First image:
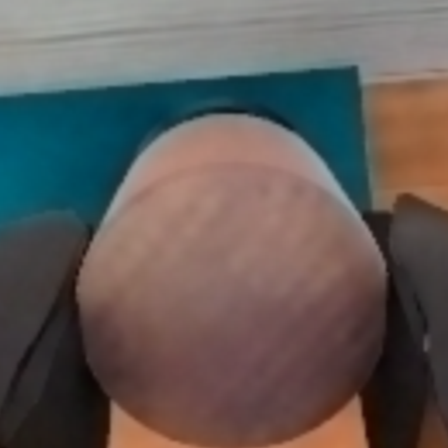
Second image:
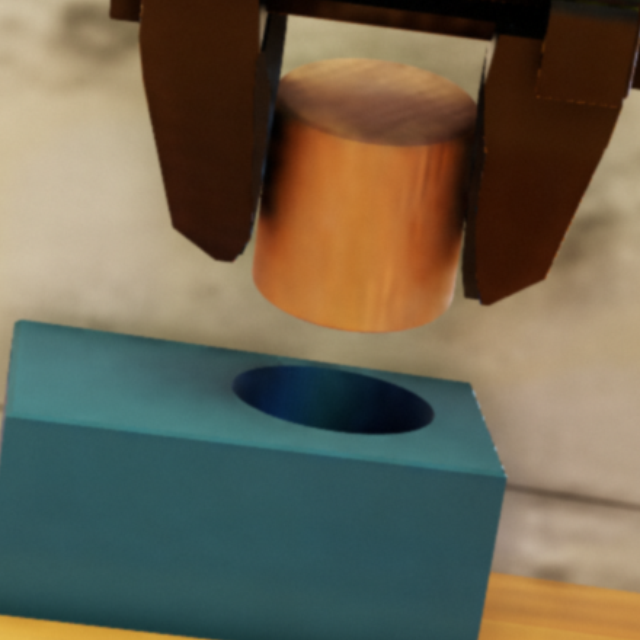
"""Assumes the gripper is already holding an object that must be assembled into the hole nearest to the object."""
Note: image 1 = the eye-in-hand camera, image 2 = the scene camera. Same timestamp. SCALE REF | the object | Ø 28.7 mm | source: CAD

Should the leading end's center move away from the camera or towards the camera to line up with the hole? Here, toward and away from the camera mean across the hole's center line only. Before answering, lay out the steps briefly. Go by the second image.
Leading end at (352, 285), hole at (333, 399)
Gap along the axis ≈ 18.0 mm
Pushed straight in, it lands at (332, 405)
Its miss has a component of 6.0 px towards the camera
Scale that way ≈ 2.08 px/mm
Offset = 6.0 / 2.08 = 2.9 mm
Answer: Away
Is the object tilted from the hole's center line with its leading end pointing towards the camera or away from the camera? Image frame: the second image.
Away
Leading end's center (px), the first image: (229, 228)
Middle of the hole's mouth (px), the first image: (224, 199)
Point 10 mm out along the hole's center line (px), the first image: (226, 202)
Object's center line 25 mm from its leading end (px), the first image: (233, 304)
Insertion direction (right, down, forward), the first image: [-0.05, -0.19, 0.98]
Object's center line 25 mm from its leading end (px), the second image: (373, 126)
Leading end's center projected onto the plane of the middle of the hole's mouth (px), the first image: (225, 218)
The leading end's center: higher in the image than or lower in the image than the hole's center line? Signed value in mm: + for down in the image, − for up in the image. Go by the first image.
2.9
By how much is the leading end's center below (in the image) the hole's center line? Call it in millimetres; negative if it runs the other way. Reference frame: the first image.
2.9
